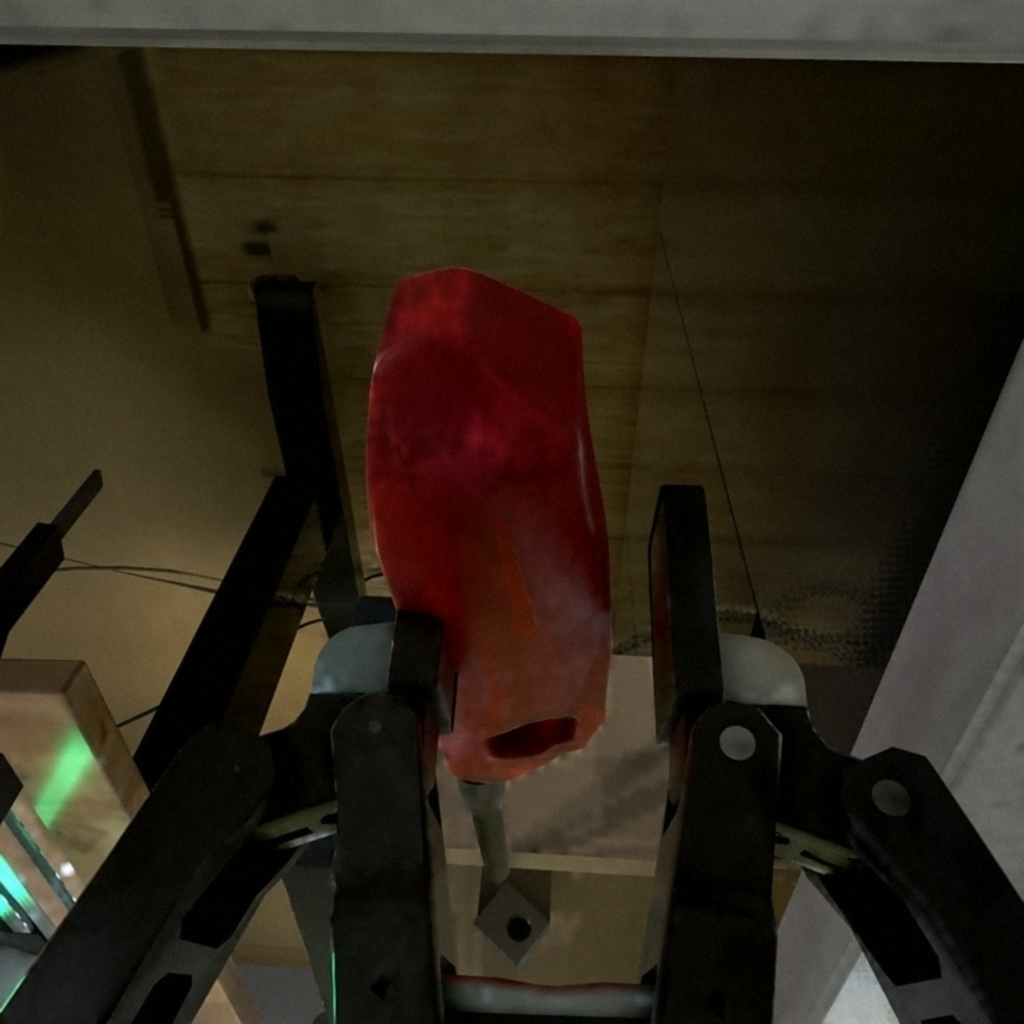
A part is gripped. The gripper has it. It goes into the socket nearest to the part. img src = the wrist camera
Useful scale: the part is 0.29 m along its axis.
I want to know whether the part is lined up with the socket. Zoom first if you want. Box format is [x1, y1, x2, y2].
[430, 820, 580, 970]
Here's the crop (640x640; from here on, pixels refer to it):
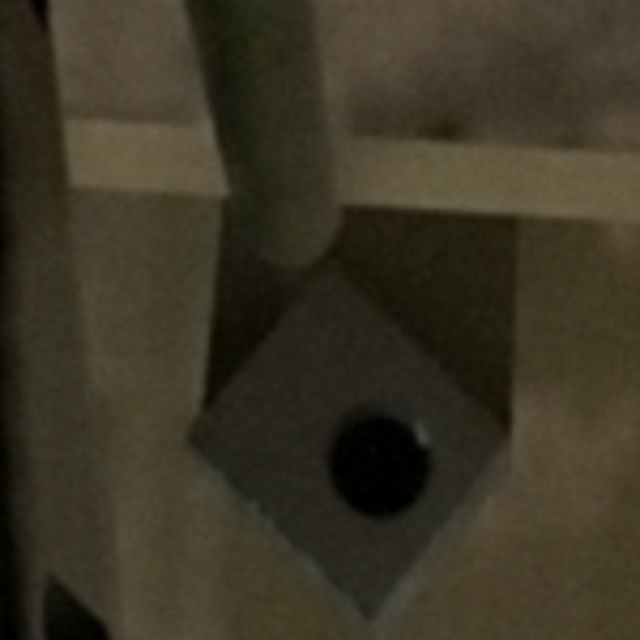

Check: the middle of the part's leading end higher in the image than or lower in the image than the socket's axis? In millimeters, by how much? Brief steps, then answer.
Leading end at (287, 210), socket at (377, 457)
Gap along the axis ≈ 154.4 mm
Pushed straight in, it lands at (338, 464)
Its miss has a component of 6.0 px toward the bottom of the picture
Scale that way ≈ 8.51 px/mm
Offset = 6.0 / 8.51 = 0.7 mm
Answer: 0.7 mm lower

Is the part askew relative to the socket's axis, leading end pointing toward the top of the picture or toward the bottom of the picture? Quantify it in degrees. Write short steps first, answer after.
Leading end at (287, 210)
50 mm back along its center line: (268, 80)
If it were straight, that would be at (261, 80)
The difference has a component of 0.3 px toward the top of the picture
At about 12.75 px/mm, that's 0.3 / 12.75 = 0.0 mm
Its tail end leans asin(0.0 / 50) = 0° that way
Answer: 0 degrees

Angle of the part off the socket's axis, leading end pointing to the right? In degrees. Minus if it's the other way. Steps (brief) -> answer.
Leading end at (287, 210)
50 mm back along its center line: (268, 80)
If it were straight, that would be at (261, 80)
The difference has a component of 7.1 px to the right
At about 12.13 px/mm, that's 7.1 / 12.13 = 0.6 mm
Its tail end leans asin(0.6 / 50) = 1° that way, so its leading end points to the left
Answer: -1
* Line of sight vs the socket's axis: 8 degrees
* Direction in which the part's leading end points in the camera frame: [0.02, 0.58, 0.82]
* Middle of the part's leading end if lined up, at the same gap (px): (342, 202)
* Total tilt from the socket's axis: 1 degree
